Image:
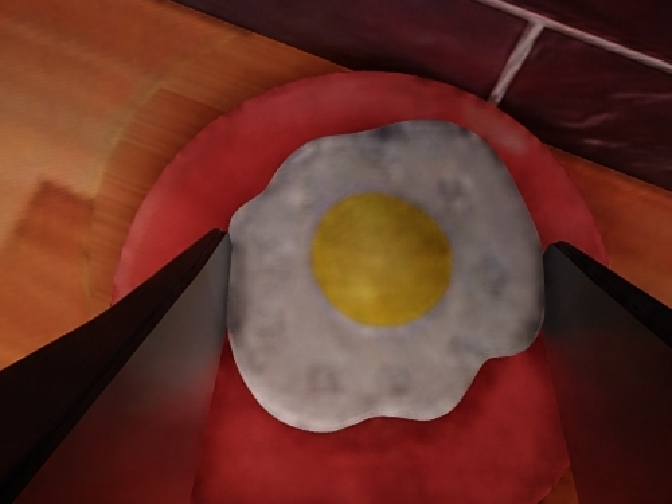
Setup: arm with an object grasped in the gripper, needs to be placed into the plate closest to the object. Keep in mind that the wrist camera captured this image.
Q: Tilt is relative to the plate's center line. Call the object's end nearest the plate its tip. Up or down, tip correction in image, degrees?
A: Up 4°
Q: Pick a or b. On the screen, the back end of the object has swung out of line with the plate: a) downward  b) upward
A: b
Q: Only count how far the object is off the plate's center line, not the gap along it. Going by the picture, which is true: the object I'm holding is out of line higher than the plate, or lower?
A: higher
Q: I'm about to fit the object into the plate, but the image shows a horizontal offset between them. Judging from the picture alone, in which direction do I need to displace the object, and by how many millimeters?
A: Left, 0.8 mm.
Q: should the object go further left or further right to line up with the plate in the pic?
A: further left
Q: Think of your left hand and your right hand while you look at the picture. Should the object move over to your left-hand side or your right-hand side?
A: It should move over to the left-hand side.
